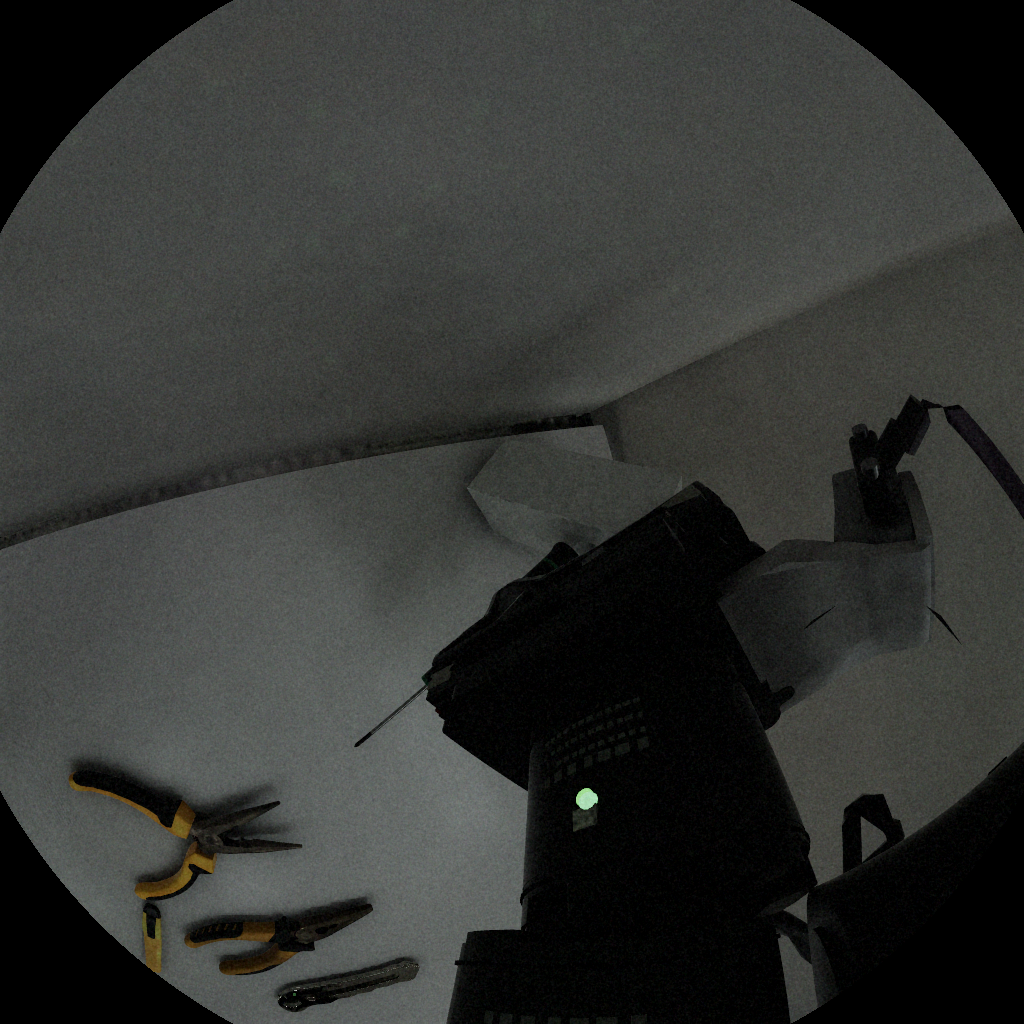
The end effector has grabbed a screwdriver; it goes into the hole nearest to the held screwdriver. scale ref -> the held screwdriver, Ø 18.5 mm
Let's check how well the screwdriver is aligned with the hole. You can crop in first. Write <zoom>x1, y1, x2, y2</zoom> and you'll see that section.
<zoom>510, 490, 620, 600</zoom>
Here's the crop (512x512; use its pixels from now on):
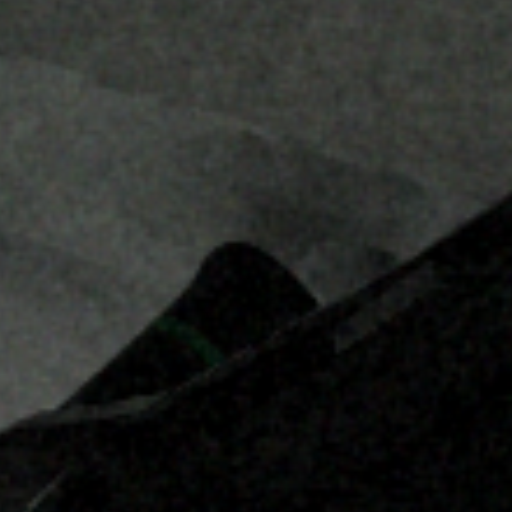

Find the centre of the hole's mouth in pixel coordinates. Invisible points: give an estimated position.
(392, 303)

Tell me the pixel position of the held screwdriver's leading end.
(283, 296)

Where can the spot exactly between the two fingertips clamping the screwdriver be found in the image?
(104, 475)

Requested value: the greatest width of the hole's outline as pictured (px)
199

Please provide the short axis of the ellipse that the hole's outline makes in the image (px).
83

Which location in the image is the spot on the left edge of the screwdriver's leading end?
(225, 240)

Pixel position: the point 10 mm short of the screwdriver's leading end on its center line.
(222, 355)

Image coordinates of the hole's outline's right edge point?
(478, 353)

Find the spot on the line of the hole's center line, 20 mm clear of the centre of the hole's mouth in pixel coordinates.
(308, 449)

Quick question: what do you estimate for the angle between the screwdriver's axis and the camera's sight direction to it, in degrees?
70

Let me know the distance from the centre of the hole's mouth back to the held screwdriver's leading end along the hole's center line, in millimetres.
5.6

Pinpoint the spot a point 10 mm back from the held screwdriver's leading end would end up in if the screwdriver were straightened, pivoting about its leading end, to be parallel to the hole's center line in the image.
(240, 367)

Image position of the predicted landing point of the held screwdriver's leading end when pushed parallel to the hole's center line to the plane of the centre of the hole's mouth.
(306, 257)

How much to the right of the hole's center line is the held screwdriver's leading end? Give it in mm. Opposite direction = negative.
-11.0

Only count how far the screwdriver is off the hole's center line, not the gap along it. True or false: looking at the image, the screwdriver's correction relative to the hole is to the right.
True

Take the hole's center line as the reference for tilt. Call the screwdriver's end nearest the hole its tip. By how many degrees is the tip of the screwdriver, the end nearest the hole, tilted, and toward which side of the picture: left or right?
14° to the right

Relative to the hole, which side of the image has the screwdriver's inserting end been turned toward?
Right

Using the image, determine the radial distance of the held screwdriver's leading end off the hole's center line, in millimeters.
11.1
